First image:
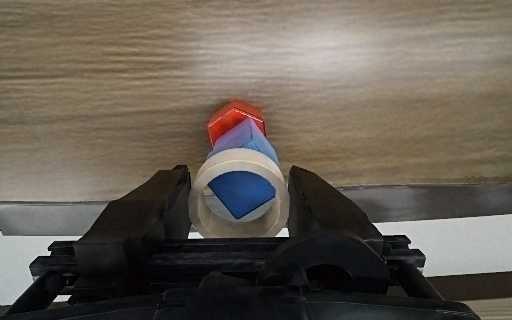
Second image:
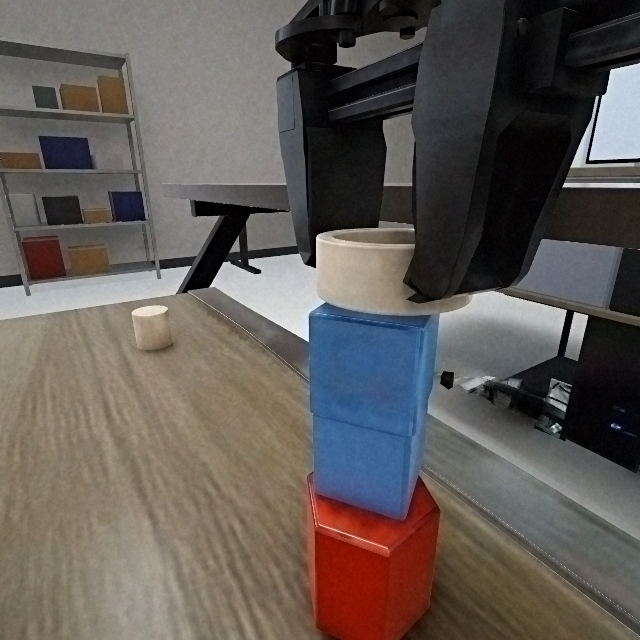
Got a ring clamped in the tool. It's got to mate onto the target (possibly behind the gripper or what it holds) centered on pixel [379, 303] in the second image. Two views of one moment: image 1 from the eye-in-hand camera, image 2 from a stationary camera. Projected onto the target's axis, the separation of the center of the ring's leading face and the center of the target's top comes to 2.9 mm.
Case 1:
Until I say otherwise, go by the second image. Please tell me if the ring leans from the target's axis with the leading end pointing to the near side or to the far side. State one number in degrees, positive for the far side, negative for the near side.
-1
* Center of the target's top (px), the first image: [244, 182]
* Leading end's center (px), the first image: [239, 190]
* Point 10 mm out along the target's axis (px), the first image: [243, 192]
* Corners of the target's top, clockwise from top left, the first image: [197, 175], [252, 138], [288, 189], [236, 222]
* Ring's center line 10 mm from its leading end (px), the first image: [239, 202]
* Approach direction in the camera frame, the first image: [-0.04, -0.34, 0.94]
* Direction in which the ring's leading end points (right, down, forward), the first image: [-0.05, -0.35, 0.93]
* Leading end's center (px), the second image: [391, 293]
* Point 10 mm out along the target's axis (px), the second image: [381, 267]
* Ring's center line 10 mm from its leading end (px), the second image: [393, 256]
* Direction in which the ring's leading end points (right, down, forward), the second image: [0.00, 0.95, 0.32]
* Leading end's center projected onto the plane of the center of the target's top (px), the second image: [391, 303]
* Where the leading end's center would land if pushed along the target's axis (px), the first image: [239, 188]
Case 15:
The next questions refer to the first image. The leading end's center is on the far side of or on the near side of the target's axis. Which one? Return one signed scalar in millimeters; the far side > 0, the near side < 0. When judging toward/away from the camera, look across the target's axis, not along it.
+3
